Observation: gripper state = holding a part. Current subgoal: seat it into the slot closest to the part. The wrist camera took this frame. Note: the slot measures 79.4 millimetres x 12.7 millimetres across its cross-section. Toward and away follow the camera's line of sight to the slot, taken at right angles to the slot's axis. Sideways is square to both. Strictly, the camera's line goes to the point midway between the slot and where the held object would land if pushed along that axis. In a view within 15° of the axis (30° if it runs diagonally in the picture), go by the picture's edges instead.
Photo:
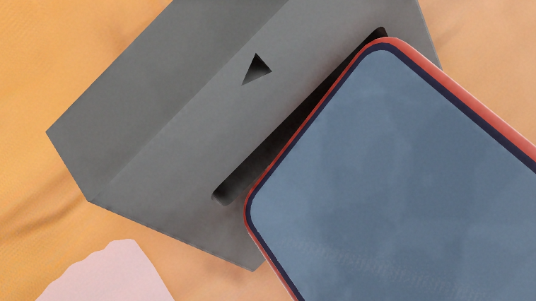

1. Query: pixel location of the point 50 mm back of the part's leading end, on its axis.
(408, 235)

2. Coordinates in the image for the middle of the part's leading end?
(309, 125)

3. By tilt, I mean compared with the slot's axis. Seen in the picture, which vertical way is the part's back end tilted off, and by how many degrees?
Down, 4°

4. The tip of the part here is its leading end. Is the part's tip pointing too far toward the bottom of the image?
No

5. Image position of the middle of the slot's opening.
(300, 118)

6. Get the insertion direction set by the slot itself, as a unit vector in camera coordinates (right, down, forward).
[-0.57, -0.61, 0.55]

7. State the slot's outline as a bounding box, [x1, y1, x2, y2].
[207, 22, 391, 208]

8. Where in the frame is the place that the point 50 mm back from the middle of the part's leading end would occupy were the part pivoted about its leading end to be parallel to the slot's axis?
(419, 231)

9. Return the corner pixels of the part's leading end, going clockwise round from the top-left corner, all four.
(366, 36), (383, 48), (260, 202), (240, 198)

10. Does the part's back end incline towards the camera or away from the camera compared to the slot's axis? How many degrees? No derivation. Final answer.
Towards, 4 deg

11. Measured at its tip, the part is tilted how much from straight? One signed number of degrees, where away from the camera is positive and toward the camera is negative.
+4°

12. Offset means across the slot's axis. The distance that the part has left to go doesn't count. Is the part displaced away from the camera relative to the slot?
No

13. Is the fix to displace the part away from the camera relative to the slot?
Yes

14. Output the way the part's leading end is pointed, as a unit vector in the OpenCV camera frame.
[-0.49, -0.63, 0.61]

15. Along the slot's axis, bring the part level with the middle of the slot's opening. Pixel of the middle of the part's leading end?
(299, 115)

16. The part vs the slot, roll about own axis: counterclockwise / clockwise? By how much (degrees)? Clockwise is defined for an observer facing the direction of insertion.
Counterclockwise, 16 deg

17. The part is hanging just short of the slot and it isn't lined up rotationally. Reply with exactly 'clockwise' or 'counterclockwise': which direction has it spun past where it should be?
counterclockwise

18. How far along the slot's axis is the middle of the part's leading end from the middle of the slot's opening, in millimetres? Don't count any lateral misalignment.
5.6 mm
